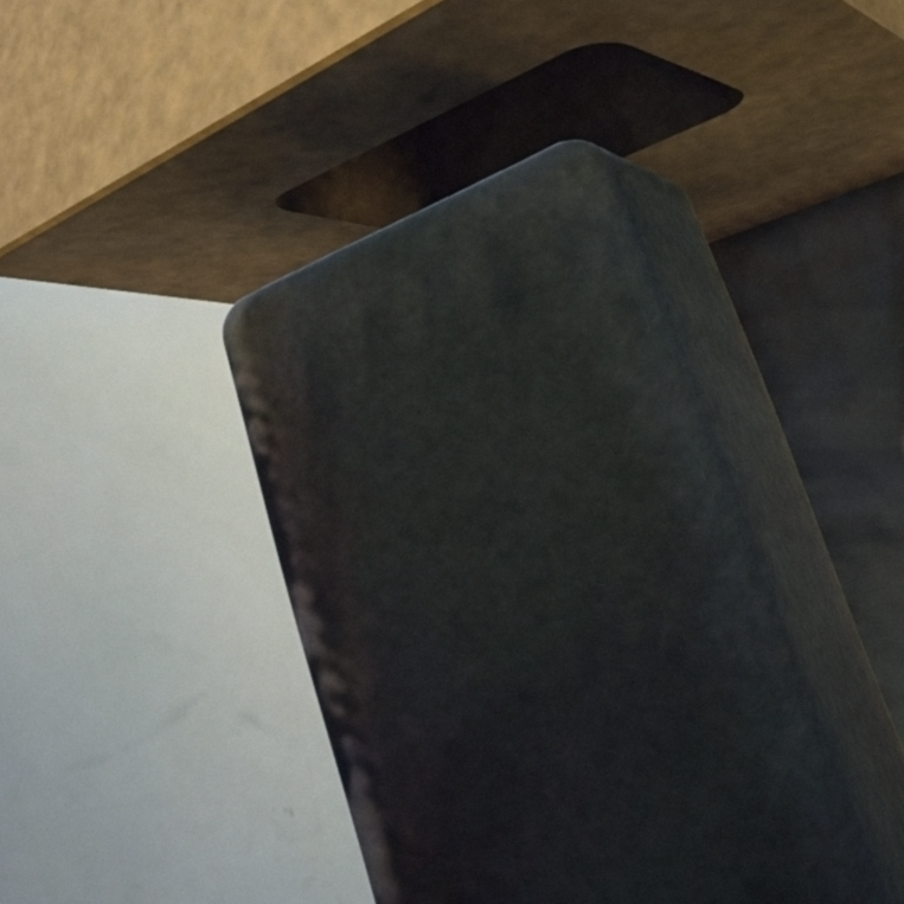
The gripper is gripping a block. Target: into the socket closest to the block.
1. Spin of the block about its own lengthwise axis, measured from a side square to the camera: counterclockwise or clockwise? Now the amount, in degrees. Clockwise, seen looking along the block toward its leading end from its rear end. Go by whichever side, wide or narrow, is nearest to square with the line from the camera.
25° counterclockwise

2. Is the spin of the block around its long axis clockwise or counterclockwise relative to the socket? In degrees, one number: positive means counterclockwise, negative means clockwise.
-11

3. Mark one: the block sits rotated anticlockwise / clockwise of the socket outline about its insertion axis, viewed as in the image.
clockwise

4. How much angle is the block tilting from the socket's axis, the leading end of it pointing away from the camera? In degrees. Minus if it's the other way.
1

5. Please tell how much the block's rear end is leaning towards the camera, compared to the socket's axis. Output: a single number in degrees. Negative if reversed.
1

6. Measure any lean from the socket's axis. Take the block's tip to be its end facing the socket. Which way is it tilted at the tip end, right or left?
left

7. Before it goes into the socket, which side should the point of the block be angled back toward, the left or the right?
It should be angled back toward the right.

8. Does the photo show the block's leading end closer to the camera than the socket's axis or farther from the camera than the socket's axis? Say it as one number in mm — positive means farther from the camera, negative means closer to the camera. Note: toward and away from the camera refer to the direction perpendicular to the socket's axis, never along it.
-2.7

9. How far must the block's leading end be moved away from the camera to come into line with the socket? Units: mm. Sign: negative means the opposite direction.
2.7
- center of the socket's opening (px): (504, 153)
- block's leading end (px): (445, 236)
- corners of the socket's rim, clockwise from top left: (259, 205), (604, 28), (758, 99), (434, 239)
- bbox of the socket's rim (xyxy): [259, 28, 758, 239]
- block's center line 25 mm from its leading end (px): (512, 445)
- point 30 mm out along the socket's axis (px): (550, 402)
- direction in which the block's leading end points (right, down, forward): [-0.30, -0.92, 0.27]
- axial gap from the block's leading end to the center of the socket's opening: 9.8 mm
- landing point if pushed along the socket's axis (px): (432, 157)
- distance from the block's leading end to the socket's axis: 8.8 mm
